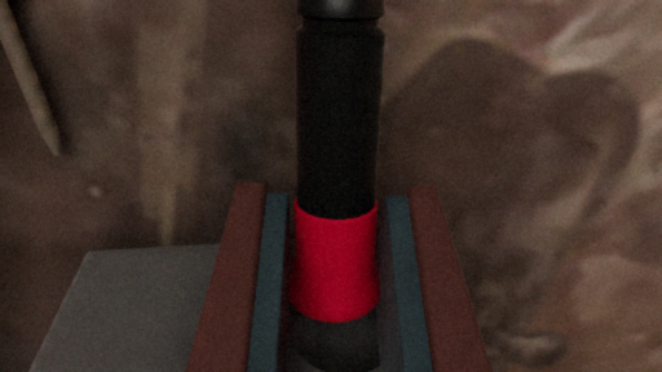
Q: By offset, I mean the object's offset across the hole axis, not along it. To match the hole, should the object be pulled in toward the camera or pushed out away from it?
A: Pulled in
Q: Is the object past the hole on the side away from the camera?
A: Yes
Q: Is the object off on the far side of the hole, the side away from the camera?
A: Yes
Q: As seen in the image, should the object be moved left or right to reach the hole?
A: Right
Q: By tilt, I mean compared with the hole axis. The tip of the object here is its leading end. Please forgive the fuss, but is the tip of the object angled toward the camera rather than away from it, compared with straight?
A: Yes
